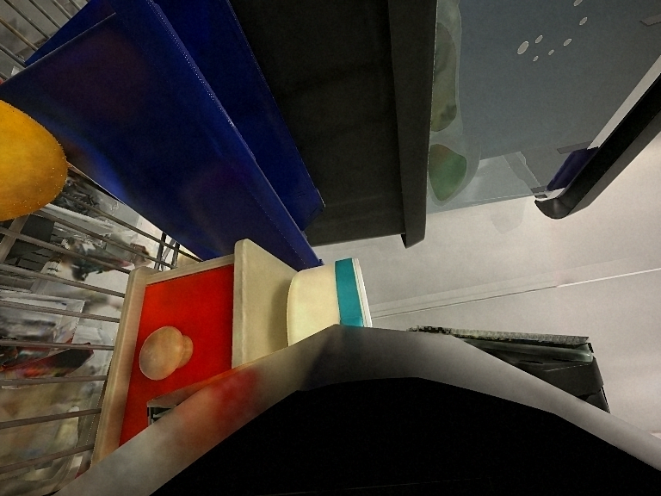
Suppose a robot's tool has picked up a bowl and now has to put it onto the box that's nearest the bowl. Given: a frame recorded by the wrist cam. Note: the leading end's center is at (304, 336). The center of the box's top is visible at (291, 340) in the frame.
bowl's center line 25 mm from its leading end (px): (331, 332)
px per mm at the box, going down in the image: 1.2
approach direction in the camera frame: [-0.95, 0.23, 0.20]
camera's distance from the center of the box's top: 24.3 cm
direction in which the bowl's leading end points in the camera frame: [-0.98, 0.18, 0.07]
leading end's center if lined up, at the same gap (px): (304, 338)
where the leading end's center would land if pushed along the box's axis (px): (290, 338)
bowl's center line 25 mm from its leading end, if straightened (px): (330, 332)

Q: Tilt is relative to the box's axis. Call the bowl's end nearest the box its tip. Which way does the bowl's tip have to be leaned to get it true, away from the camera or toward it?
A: Away

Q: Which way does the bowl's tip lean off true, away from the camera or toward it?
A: Toward

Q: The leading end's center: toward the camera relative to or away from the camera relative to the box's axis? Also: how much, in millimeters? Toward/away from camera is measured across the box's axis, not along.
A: Can't tell exactly from this view: somewhere between 4.0 mm toward and 6.0 mm away. A closer look or another angle would help.
